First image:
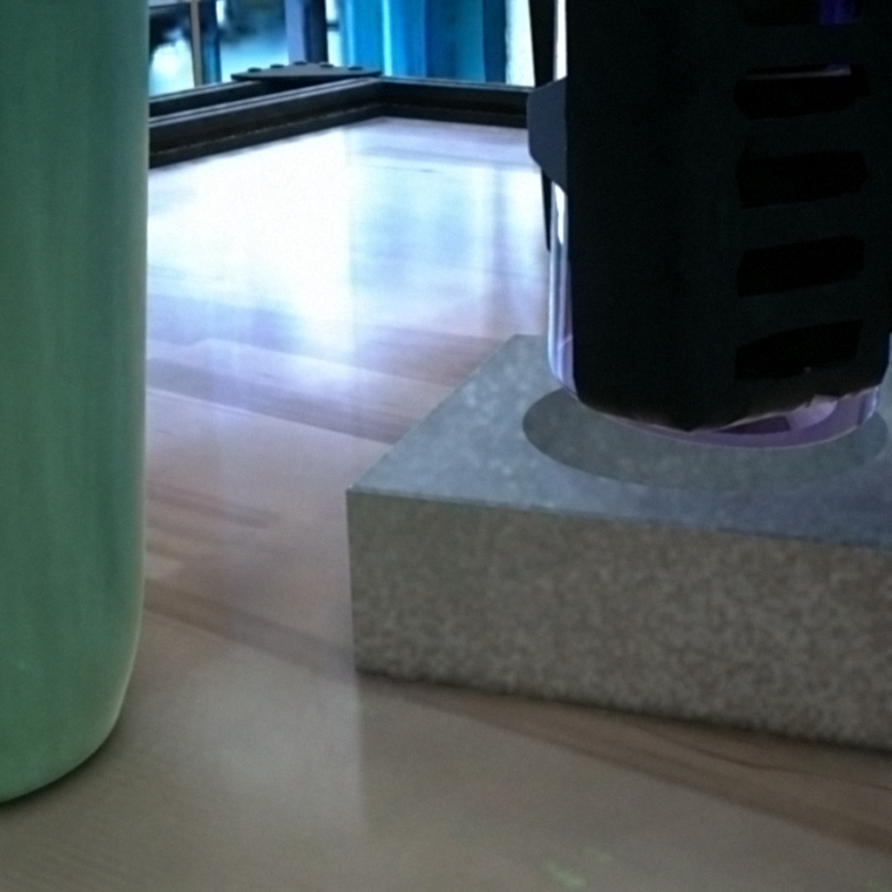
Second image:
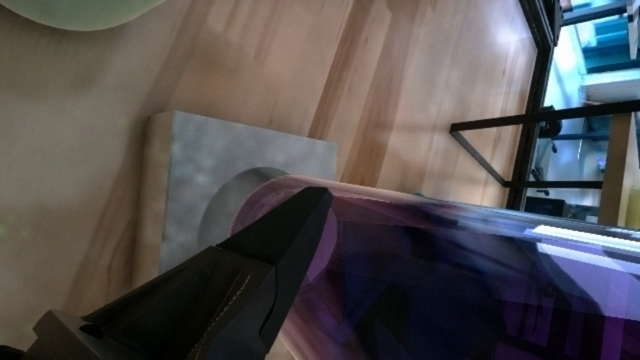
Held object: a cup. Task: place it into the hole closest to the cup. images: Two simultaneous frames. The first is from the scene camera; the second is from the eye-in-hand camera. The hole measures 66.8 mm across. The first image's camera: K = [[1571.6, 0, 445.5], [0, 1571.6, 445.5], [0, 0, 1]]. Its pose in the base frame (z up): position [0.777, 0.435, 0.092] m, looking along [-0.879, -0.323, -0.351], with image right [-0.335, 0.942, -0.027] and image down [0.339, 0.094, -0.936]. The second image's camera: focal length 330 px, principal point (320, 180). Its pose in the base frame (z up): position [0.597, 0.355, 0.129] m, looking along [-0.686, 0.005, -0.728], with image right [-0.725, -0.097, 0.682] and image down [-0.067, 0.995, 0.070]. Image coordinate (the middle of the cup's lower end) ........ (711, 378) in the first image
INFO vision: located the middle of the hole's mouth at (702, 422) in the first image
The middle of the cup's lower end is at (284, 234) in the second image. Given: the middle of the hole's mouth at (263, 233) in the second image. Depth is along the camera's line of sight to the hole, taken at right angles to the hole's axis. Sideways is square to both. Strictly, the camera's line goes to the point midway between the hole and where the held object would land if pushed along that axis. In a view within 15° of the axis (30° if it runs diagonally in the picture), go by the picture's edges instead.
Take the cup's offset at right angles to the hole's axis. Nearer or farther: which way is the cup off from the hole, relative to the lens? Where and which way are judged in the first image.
Farther

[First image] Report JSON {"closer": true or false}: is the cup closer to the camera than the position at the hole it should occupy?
{"closer": false}

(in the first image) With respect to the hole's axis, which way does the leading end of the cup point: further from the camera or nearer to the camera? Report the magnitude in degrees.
Further, 5.1 degrees

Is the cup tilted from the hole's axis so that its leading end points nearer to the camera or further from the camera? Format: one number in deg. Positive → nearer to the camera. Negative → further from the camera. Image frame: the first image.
-5.1

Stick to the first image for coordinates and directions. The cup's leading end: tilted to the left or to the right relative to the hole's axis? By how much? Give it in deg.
Left, 6.2 degrees

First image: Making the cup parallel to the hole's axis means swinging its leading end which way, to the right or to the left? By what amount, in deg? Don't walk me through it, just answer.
Right, 6.2 degrees

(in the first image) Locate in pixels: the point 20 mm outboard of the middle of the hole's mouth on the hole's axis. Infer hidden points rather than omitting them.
(705, 318)

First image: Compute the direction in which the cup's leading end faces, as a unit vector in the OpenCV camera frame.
[-0.07, 0.89, 0.45]

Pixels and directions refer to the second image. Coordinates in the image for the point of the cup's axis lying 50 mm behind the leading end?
(353, 275)

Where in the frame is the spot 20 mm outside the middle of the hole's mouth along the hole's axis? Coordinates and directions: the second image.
(287, 242)

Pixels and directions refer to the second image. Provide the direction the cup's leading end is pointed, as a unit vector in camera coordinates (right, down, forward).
[-0.61, -0.19, 0.77]

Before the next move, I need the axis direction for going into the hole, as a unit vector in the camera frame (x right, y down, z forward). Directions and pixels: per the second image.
[-0.68, -0.07, 0.73]

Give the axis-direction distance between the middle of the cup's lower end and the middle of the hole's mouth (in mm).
5.7 mm

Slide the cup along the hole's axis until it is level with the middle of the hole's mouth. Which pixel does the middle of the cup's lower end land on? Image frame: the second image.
(277, 232)

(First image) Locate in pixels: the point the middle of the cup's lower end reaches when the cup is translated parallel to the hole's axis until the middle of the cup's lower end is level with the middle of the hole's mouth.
(710, 407)
